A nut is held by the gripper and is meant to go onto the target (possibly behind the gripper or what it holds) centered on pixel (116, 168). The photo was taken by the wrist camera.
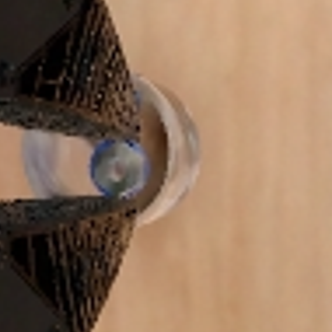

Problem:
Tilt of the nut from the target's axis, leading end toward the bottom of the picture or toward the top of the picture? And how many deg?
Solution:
Unclear from this view: somewhere between 14 degrees up and 29 degrees down. I'd look again from closer, or from another side.

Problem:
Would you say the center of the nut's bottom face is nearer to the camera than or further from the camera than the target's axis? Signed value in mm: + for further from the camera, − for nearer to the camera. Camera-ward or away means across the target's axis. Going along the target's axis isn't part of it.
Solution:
-9

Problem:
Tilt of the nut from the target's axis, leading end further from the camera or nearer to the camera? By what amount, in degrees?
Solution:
Can't tell exactly from this view: somewhere between 15 degrees nearer and 32 degrees further. I'd look again from closer, or from another side.

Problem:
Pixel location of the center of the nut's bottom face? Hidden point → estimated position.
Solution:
(123, 169)

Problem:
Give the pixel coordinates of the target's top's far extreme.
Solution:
(88, 167)

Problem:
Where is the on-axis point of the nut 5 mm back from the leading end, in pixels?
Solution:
(116, 169)

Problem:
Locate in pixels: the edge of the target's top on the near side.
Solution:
(144, 169)

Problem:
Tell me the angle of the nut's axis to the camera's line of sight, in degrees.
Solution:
19 degrees

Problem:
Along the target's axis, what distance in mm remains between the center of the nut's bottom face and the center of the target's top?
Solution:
Can't tell exactly at this size: probably 14 to 38 mm. A closer look would help.

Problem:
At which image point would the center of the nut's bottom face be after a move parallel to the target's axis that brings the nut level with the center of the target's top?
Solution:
(146, 170)

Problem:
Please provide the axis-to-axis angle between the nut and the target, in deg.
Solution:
0 degrees
